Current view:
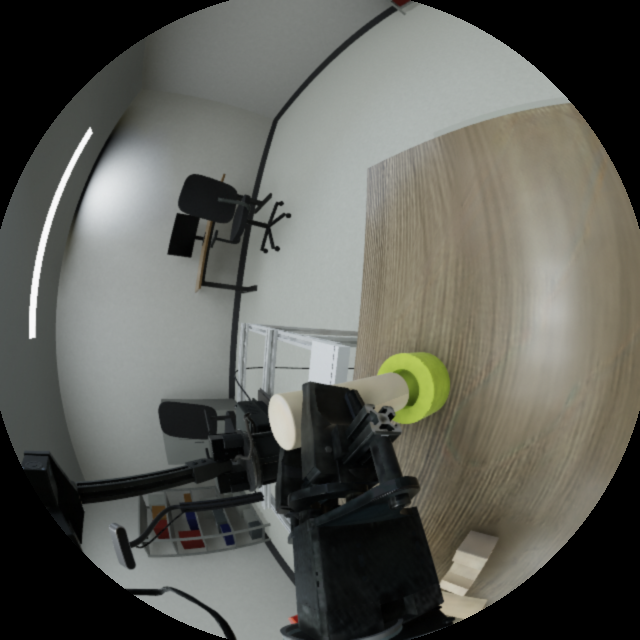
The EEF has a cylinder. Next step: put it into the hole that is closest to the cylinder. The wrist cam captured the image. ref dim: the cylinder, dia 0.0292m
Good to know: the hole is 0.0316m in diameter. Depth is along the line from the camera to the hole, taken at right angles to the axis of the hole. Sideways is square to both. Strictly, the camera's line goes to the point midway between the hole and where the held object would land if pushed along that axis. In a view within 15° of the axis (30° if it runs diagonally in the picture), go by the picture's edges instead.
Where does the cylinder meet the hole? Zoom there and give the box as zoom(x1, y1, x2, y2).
zoom(240, 250, 480, 490)
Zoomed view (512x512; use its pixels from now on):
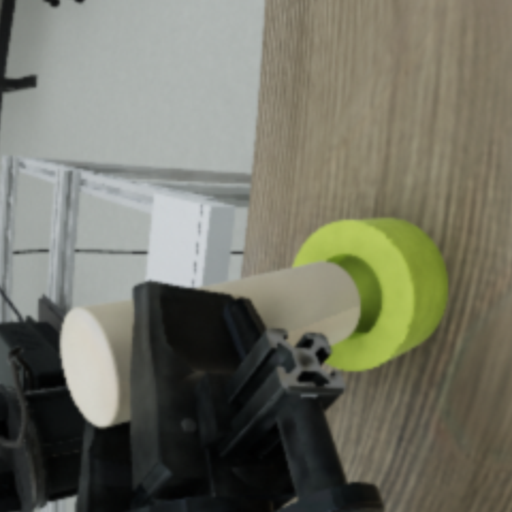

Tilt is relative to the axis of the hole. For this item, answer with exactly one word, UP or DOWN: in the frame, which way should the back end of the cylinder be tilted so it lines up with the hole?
UP

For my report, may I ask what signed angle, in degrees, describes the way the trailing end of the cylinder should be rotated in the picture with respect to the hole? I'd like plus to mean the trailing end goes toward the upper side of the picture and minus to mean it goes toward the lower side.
+3°

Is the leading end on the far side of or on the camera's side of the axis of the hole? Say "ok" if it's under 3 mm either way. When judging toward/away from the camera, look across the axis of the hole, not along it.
ok

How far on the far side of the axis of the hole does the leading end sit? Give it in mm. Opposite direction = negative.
0
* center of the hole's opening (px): (345, 297)
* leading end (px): (326, 302)
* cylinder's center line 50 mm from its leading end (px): (217, 336)
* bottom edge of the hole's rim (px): (354, 339)
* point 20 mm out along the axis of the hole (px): (311, 305)
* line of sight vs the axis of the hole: 36°
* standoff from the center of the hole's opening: 11 mm
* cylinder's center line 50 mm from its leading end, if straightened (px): (215, 326)
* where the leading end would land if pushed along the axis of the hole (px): (344, 297)
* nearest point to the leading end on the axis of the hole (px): (327, 301)
